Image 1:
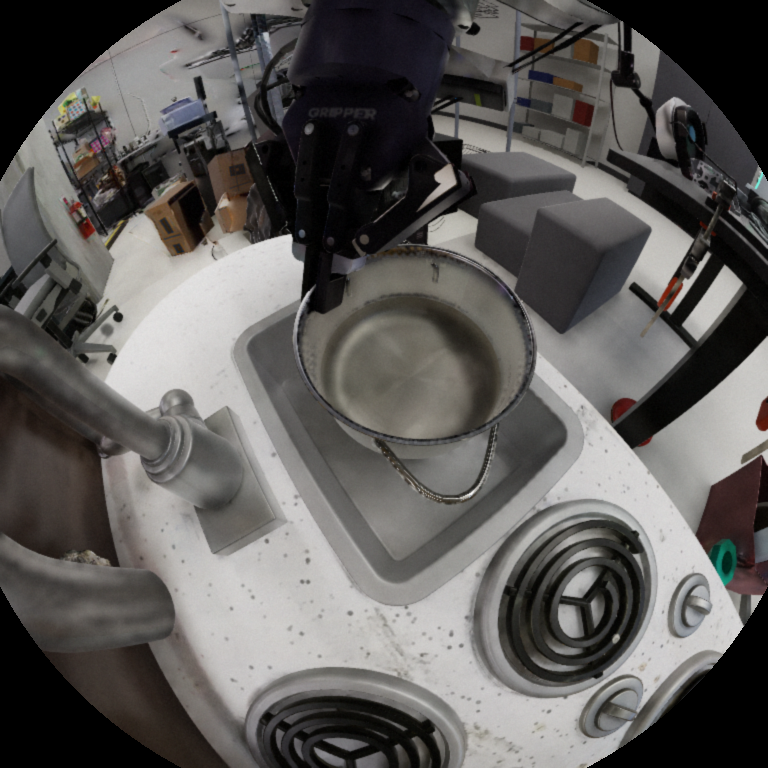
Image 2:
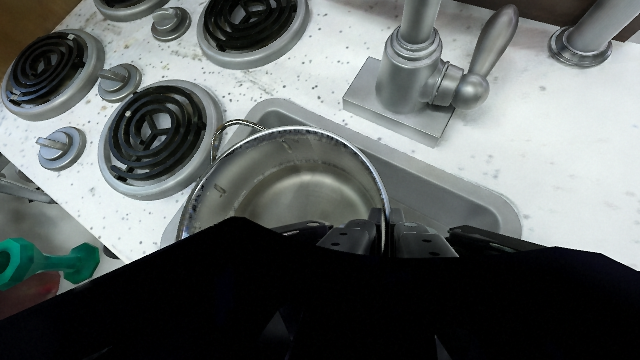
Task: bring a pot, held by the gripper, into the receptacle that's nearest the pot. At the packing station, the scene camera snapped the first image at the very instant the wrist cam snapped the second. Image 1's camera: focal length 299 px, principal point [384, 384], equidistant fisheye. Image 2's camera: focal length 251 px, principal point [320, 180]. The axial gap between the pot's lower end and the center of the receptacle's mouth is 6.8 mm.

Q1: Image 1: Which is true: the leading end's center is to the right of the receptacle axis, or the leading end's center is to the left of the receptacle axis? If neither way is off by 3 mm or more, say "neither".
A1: Right
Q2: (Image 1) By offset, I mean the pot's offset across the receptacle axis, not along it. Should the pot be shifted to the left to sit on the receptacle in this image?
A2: Yes
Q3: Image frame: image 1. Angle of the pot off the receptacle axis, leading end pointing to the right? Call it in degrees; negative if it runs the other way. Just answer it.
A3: -2
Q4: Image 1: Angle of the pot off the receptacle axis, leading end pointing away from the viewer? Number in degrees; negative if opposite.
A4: +6
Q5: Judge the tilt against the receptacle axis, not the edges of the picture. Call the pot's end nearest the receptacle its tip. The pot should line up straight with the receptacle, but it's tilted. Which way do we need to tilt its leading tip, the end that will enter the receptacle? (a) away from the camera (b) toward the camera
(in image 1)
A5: b
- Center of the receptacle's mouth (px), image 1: [389, 381]
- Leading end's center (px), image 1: [410, 376]
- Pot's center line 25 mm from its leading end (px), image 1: [412, 357]
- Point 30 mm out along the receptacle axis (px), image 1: [387, 356]
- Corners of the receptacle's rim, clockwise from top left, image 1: [242, 341], [388, 265], [573, 433], [390, 591]
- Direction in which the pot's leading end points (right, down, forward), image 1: [0.02, 0.44, 0.90]
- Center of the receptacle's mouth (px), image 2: [323, 232]
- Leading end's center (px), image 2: [305, 239]
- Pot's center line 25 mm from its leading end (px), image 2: [295, 233]
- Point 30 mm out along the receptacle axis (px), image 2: [317, 227]
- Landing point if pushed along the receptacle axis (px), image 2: [307, 239]
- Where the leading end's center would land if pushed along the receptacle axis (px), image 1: [409, 381]
